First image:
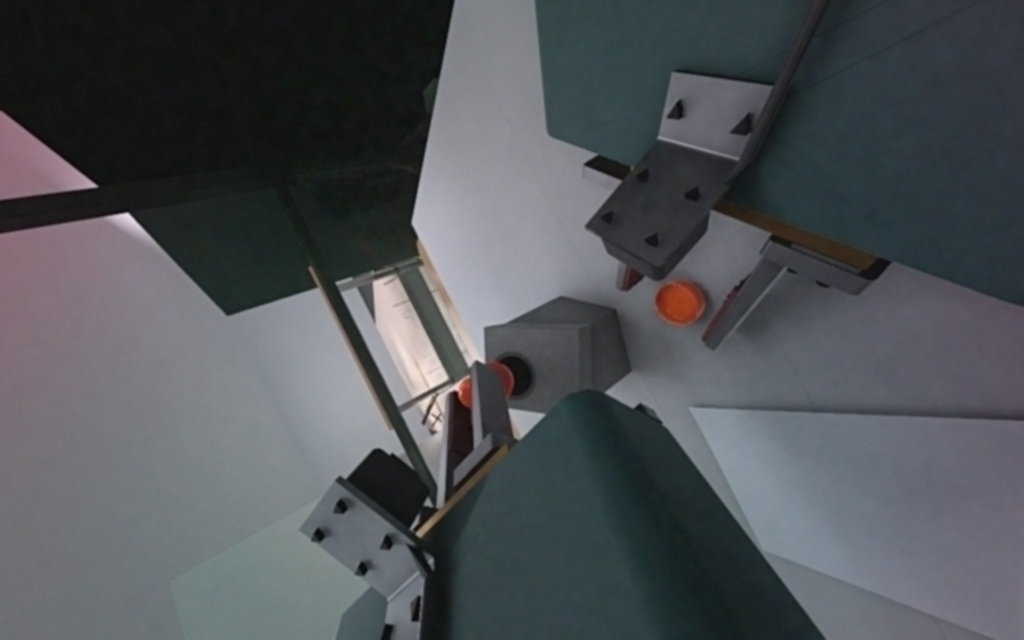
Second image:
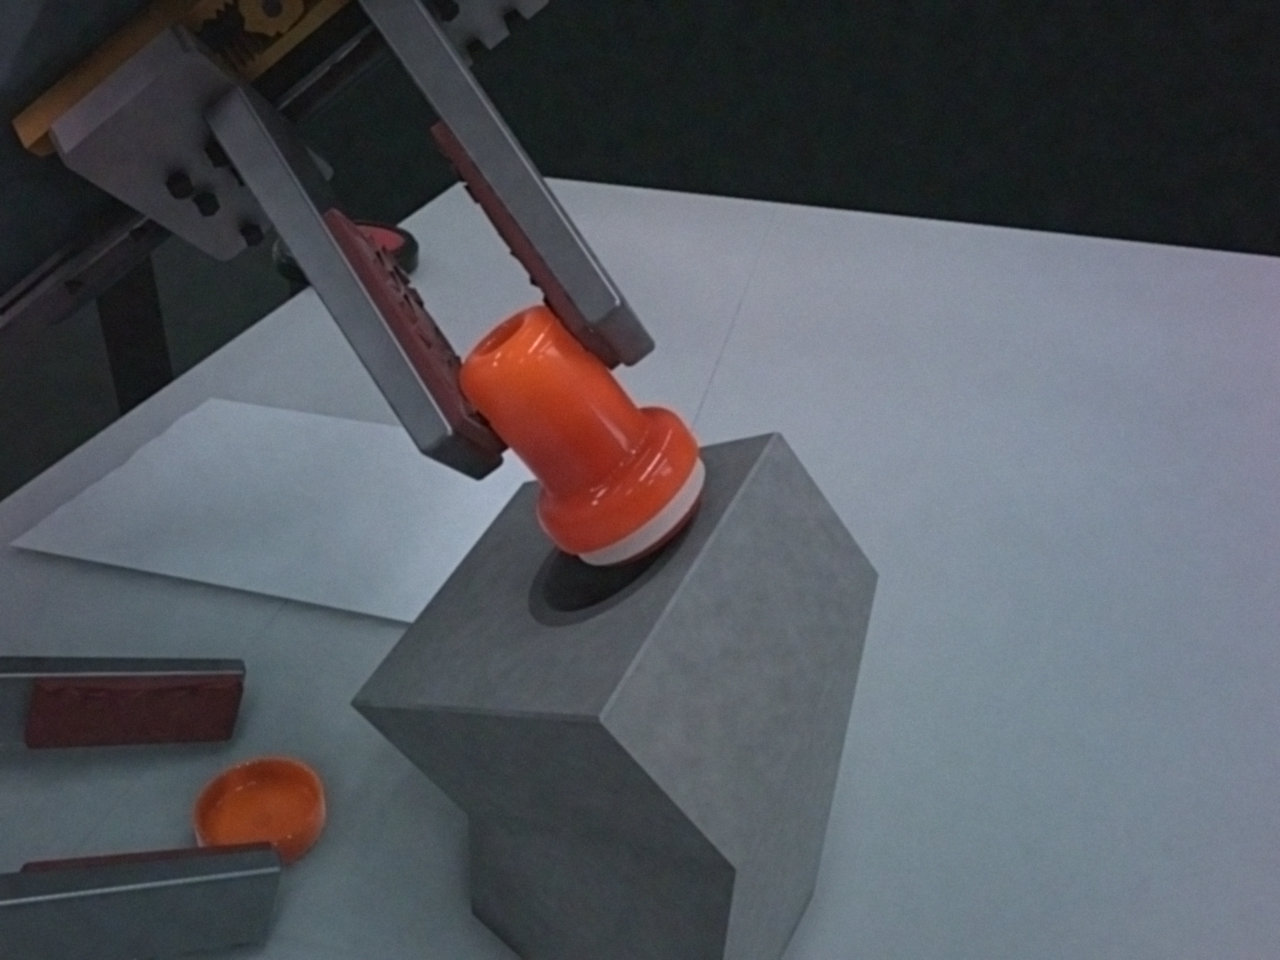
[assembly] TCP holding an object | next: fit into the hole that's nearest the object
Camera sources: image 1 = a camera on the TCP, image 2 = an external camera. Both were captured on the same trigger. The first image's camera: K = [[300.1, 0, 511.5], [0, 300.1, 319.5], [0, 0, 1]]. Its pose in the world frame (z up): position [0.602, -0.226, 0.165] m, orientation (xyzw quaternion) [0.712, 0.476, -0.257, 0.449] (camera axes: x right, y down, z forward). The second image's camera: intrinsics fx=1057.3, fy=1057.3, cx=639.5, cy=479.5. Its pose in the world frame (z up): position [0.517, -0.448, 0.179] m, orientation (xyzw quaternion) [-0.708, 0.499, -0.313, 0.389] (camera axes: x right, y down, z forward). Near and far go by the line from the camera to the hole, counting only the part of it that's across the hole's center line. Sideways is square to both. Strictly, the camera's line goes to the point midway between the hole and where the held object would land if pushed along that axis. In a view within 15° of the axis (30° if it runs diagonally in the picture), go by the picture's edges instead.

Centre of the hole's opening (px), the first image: (512, 375)
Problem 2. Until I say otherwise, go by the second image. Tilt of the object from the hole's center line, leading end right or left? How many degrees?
1° right
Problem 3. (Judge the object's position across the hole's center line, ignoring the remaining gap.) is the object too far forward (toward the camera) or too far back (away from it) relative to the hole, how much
too far forward, 5.9 mm
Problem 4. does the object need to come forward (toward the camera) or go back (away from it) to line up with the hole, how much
back, 5.9 mm
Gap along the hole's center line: 3.0 mm
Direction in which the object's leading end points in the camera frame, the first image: [0.44, -0.06, 0.90]
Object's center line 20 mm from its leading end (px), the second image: (567, 419)
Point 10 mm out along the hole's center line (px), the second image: (574, 501)
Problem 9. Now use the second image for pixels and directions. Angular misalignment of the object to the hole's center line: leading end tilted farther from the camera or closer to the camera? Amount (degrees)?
0°
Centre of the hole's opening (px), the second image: (612, 547)
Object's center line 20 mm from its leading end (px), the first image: (483, 387)
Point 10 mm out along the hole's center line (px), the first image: (505, 379)
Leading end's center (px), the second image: (647, 517)
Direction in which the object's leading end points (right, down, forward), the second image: [0.57, 0.71, 0.41]
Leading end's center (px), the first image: (499, 379)
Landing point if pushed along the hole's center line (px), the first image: (501, 378)
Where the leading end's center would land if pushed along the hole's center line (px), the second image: (658, 531)
